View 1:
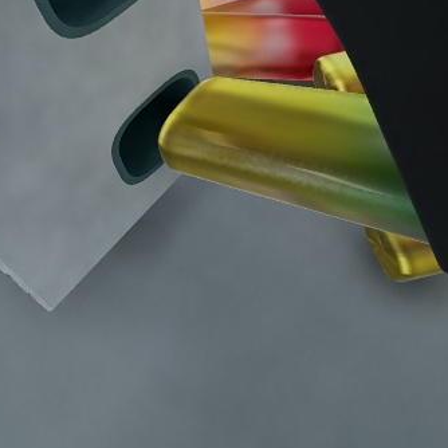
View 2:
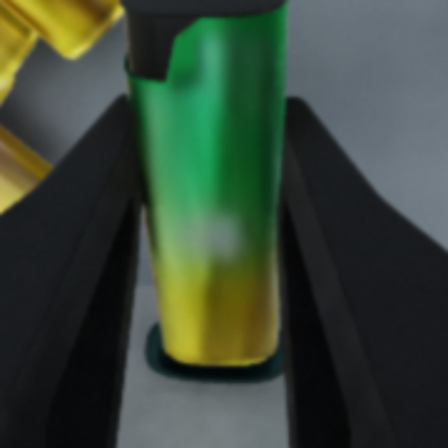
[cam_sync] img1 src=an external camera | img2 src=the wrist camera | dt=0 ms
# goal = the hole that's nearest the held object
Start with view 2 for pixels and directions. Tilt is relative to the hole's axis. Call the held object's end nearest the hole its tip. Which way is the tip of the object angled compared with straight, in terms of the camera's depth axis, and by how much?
Away from the camera, 2°
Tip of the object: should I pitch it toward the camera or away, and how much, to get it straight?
Toward, 2°
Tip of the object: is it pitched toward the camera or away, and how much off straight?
Away, 2°
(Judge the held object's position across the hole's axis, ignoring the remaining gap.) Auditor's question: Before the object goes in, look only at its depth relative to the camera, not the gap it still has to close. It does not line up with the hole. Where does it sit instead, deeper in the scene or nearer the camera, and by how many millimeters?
Nearer the camera, 4.2 mm
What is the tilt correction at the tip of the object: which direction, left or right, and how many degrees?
Left, 5°
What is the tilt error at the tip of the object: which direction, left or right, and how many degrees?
Right, 5°
